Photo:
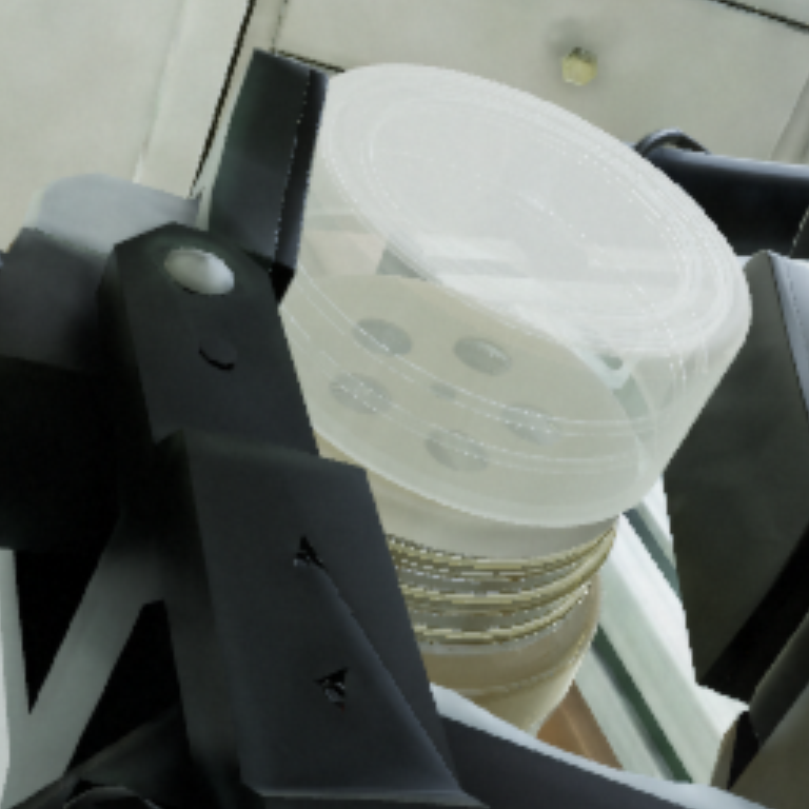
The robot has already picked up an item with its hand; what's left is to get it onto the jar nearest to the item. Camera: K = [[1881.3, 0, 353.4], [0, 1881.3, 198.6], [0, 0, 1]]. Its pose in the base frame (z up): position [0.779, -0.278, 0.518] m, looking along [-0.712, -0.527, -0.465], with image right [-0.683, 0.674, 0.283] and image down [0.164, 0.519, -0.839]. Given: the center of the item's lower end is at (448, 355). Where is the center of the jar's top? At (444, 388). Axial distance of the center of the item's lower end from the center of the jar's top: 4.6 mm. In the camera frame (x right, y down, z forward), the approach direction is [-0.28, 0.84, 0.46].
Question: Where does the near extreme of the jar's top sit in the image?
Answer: (399, 506)
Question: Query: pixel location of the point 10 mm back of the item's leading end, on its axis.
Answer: (494, 271)
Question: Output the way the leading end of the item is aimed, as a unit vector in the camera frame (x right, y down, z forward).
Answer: [-0.38, 0.79, 0.48]
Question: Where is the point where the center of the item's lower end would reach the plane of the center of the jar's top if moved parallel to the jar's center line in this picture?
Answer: (433, 394)
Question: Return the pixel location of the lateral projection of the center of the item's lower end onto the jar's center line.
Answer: (459, 349)
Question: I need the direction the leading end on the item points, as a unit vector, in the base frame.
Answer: [0.05, -0.10, -0.99]
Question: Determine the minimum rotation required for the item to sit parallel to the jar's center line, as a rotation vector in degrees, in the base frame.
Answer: [6, 3, 0]
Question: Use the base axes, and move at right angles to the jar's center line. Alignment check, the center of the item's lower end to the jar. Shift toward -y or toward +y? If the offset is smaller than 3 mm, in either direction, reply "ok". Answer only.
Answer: ok
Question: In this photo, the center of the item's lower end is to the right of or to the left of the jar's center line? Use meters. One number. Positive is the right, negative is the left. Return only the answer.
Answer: -0.001
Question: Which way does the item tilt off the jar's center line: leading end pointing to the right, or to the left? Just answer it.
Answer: left
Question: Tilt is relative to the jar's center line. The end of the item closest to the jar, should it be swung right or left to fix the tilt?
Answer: It should be swung right.
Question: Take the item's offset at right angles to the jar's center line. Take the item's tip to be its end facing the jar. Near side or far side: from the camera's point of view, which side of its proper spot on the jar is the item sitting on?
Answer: Near side
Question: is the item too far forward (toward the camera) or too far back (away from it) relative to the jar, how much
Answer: too far forward, 2 mm
